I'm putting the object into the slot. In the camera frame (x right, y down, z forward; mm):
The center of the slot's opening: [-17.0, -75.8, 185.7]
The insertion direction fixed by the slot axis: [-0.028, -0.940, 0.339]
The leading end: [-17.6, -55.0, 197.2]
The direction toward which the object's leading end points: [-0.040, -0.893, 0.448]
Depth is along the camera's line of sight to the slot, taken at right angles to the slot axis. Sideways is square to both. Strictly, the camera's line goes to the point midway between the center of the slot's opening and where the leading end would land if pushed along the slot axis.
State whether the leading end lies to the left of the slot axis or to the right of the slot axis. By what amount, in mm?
Right, 1 mm

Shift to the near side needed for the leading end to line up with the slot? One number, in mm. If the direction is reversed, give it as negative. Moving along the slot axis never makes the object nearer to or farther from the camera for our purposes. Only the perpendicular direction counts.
18

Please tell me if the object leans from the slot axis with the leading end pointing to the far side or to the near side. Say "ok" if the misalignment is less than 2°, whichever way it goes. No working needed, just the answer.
Far side
